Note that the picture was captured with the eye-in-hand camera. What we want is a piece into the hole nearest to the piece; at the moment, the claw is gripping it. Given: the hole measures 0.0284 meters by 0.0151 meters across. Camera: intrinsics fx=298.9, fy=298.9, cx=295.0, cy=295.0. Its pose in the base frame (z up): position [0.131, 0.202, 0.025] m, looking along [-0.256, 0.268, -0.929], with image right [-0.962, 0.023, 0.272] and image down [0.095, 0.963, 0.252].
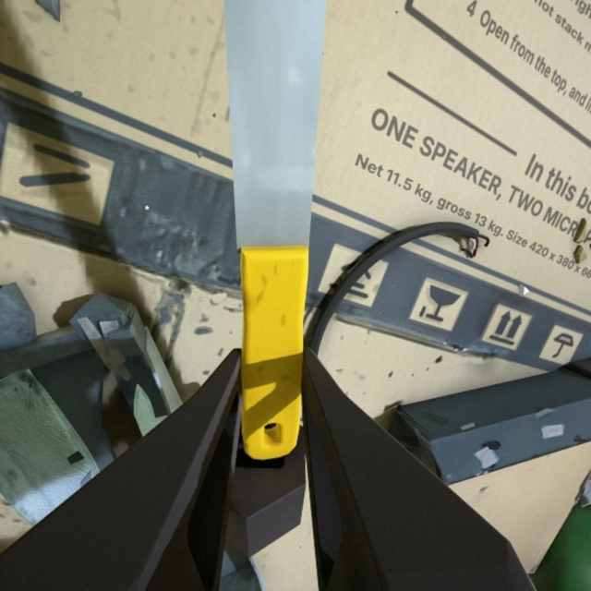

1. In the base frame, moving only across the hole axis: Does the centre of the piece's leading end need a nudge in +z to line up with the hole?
No
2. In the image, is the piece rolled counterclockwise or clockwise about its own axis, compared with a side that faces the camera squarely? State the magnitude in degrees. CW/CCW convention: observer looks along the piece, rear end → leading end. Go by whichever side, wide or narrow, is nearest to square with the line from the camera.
Counterclockwise, 8 degrees
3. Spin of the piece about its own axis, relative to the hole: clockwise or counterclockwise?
Counterclockwise
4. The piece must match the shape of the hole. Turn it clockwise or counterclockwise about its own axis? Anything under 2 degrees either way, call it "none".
Clockwise
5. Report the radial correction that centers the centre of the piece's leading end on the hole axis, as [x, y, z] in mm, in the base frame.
[6.9, -0.4, -1.3]
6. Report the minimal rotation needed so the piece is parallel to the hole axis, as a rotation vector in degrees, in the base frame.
[0, 0, 0]
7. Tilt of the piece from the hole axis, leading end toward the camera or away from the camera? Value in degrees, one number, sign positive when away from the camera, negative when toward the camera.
0
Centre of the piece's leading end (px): [269, 449]
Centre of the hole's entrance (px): [254, 451]
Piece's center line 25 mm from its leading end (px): [270, 414]
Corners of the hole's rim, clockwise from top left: [226, 434], [286, 436], [285, 468], [219, 466]
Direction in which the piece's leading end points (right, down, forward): [-0.06, 0.85, 0.52]
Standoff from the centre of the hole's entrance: 0.4 mm
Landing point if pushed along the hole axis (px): [269, 450]
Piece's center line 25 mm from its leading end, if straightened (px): [270, 415]
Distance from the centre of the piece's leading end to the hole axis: 7.0 mm
